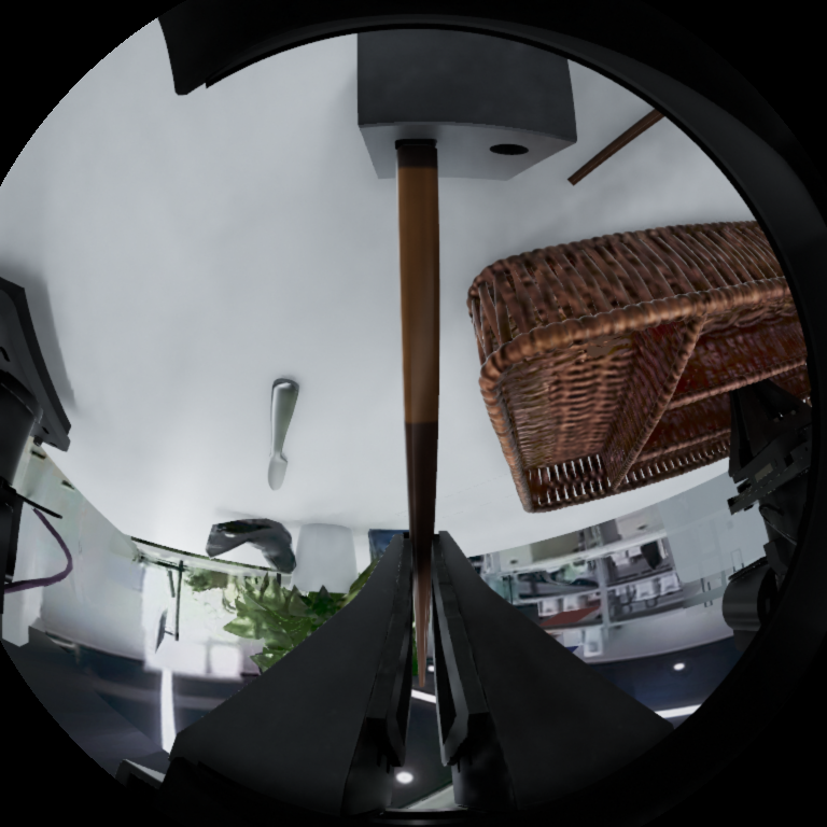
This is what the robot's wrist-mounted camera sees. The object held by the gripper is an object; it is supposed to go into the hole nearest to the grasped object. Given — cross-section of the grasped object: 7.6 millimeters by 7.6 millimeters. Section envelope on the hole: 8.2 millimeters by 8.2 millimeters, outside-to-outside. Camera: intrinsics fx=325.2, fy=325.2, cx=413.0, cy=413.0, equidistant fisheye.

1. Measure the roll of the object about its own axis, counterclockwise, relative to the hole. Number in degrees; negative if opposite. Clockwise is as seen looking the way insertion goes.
-5
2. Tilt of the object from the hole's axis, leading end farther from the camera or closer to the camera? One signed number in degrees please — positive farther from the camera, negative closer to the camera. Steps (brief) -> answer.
Leading end at (415, 149)
50 mm back along its center line: (420, 389)
If it were straight, that would be at (423, 382)
The difference has a component of 6.9 px closer to the camera
At about 1.86 px/mm, that's 6.9 / 1.86 = 3.7 mm
Its rear end leans asin(3.7 / 50) = 4° that way, so its leading end points farther from the camera
So: 4
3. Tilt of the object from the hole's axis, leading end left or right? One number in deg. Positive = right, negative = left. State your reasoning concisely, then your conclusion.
Leading end at (415, 149)
50 mm back along its center line: (420, 389)
If it were straight, that would be at (423, 382)
The difference has a component of 3.1 px left
At about 4.61 px/mm, that's 3.1 / 4.61 = 0.7 mm
Its rear end leans asin(0.7 / 50) = 1° that way, so its leading end points right
So: 1
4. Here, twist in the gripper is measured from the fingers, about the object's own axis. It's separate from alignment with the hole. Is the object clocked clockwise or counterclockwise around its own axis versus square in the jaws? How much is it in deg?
Clockwise, 6°
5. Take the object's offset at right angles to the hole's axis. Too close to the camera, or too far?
Too close.
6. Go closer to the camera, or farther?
Farther.
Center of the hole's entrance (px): (415, 144)
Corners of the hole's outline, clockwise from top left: (394, 139), (438, 138), (434, 150), (395, 151)
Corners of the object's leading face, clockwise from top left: (397, 142), (438, 143), (432, 156), (395, 155)
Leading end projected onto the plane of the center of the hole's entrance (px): (415, 141)
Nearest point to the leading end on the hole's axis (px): (415, 152)
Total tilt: 4°
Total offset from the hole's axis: 2.3 mm
